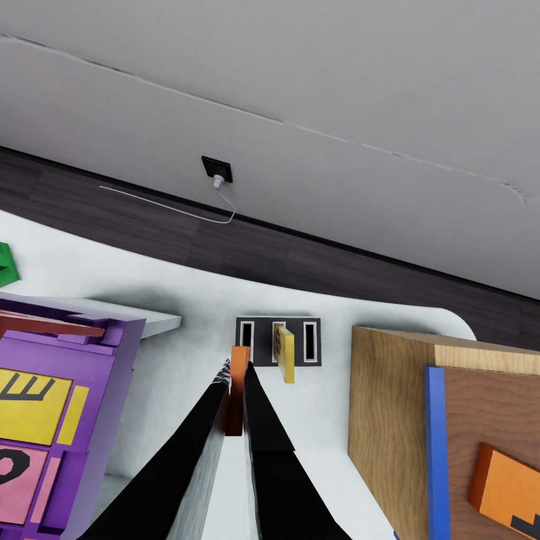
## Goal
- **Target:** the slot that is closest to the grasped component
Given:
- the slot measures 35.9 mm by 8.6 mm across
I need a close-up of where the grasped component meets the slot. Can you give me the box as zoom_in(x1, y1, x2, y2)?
zoom_in(140, 260, 390, 510)
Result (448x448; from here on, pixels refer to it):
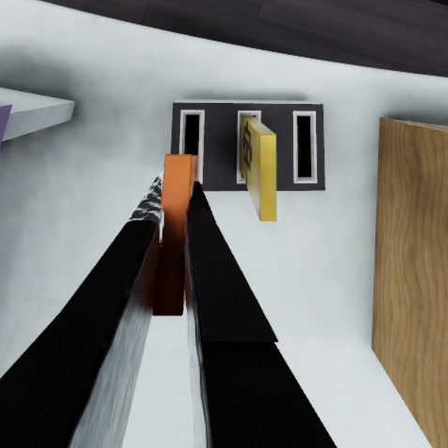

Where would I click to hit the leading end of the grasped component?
(190, 192)

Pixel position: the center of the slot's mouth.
(191, 146)

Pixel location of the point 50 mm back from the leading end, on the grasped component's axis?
(183, 206)

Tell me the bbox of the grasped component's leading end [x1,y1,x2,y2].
[180, 154, 199, 233]

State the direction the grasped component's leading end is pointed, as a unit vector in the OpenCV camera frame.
[-0.07, 0.36, 0.93]

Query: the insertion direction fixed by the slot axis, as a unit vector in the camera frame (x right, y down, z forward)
[-0.08, 0.16, 0.98]

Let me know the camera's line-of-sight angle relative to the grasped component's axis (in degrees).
6 deg

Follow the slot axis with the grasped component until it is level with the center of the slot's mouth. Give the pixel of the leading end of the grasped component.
(192, 172)

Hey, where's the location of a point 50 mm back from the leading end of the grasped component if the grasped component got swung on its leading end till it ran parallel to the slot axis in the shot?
(184, 238)

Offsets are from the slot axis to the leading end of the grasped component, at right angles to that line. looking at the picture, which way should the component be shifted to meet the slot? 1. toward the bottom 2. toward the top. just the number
2

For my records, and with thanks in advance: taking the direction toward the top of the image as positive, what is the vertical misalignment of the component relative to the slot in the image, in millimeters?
-14.8 mm

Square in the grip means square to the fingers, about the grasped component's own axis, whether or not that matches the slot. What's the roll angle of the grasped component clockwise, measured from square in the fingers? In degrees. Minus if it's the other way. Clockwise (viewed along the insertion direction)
1

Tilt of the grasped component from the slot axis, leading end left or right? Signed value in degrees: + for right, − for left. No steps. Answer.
0

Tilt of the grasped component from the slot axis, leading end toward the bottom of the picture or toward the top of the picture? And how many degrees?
down, 12 deg

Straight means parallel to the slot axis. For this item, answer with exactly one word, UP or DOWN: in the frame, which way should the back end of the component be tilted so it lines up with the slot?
DOWN

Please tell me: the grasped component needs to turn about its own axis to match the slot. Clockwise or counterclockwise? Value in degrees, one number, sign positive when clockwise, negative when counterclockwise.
-1

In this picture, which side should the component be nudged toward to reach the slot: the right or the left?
It should be nudged toward the left.

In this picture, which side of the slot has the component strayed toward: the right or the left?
It has strayed toward the right.
